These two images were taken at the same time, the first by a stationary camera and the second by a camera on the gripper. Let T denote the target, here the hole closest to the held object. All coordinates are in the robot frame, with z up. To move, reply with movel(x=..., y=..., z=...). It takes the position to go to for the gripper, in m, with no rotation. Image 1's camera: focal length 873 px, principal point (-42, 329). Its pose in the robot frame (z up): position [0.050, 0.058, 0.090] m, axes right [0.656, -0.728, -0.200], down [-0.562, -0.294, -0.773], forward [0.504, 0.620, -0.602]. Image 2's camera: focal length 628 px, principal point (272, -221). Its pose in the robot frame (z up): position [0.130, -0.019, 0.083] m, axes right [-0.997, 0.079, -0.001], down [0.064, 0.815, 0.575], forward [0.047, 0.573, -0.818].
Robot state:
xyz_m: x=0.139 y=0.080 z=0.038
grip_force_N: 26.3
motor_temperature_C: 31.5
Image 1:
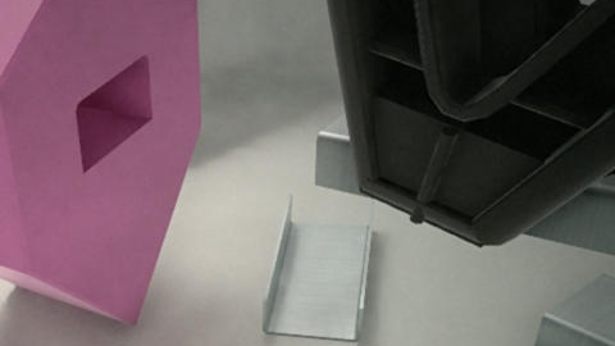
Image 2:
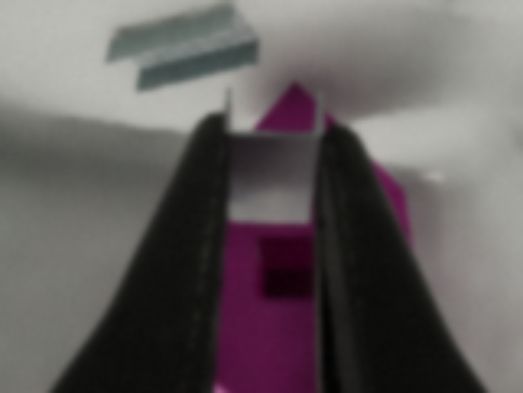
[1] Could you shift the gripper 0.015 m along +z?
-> movel(x=0.139, y=0.080, z=0.053)
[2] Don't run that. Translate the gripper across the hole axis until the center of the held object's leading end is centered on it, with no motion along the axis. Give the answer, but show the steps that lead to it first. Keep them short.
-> Now at x=0.139 y=0.080 z=0.038
Move by x=-0.003 y=0.000 z=0.000
x: 0.139 - 0.003 = 0.136
y: 0.080 + 0.000 = 0.080
z: 0.038 + 0.000 = 0.038
Final answer: movel(x=0.136, y=0.080, z=0.038)
